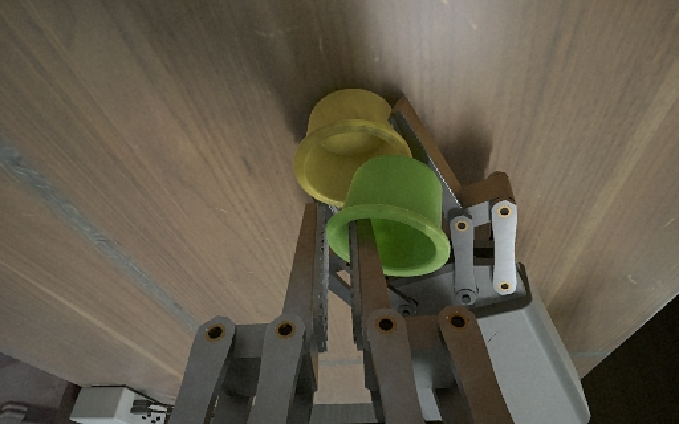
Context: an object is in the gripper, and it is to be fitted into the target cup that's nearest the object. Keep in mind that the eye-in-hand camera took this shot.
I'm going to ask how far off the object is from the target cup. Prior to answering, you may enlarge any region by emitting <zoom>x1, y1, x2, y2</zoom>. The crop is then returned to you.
<zoom>240, 50, 550, 360</zoom>
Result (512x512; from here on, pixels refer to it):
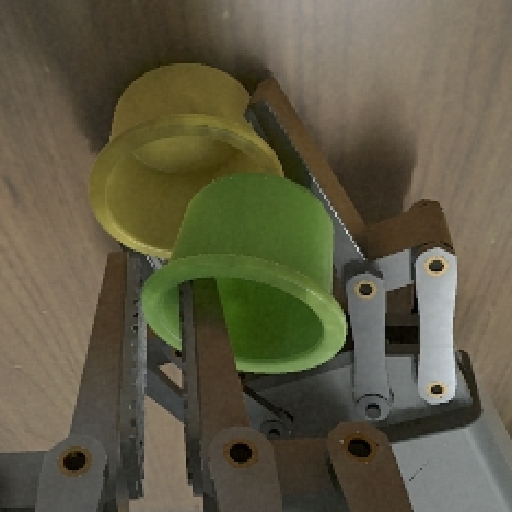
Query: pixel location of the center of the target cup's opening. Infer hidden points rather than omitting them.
x=186, y=199
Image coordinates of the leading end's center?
x=259, y=217
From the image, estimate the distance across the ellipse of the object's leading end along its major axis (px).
134
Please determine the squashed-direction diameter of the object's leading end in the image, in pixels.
84
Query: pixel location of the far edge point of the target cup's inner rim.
x=192, y=251
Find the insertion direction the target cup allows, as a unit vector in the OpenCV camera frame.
[0.01, -0.79, 0.62]
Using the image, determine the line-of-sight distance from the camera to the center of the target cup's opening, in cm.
18.7 cm
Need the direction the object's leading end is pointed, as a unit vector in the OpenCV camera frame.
[0.23, -0.81, 0.54]
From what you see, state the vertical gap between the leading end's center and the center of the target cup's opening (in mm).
6.9
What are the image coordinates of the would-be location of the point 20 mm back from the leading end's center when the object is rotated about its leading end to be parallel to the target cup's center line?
x=266, y=276
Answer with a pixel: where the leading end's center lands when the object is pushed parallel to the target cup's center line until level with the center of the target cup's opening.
x=257, y=199
